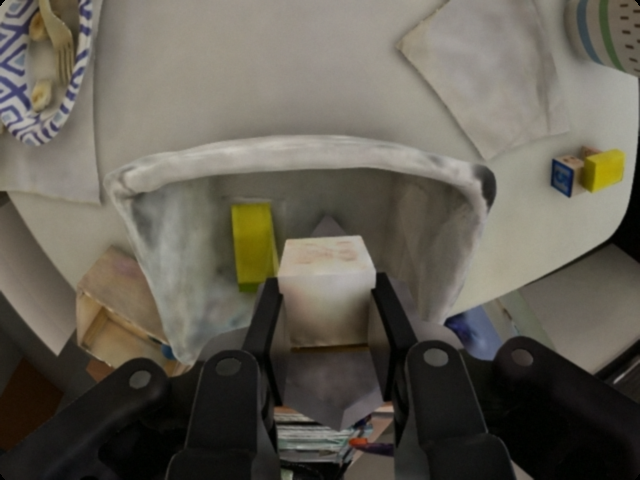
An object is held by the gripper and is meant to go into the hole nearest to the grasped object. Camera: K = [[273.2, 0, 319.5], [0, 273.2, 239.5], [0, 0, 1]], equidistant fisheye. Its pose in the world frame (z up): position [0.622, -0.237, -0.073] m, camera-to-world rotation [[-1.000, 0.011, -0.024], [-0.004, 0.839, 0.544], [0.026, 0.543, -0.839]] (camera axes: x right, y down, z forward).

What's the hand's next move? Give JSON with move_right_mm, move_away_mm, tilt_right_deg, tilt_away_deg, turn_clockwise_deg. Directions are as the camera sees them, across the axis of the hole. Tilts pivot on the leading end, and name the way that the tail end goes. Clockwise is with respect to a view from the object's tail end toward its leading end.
{"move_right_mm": 3.4, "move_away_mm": 12.7, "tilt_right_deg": 4, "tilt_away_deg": -11, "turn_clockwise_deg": 0}

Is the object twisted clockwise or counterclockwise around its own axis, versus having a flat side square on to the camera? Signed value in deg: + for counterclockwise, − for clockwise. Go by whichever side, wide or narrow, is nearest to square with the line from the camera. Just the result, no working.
1

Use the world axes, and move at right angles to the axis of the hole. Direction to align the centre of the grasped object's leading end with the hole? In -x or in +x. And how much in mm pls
4.7 mm -x

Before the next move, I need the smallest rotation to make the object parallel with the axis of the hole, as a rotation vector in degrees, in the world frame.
[-11, 0, -3]

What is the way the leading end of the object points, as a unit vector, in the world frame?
[-0.05, 0.98, 0.19]

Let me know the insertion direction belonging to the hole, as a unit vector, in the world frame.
[0.00, 1.00, 0.00]

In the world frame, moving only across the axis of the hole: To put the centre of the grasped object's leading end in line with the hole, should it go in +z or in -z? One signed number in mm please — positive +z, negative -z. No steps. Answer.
-12.3

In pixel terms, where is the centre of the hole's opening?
(336, 316)

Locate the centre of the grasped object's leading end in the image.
(328, 320)

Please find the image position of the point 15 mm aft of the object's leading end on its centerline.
(326, 287)

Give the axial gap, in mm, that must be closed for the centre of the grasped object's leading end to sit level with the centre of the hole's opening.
11.9 mm

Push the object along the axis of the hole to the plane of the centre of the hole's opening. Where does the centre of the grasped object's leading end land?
(327, 339)
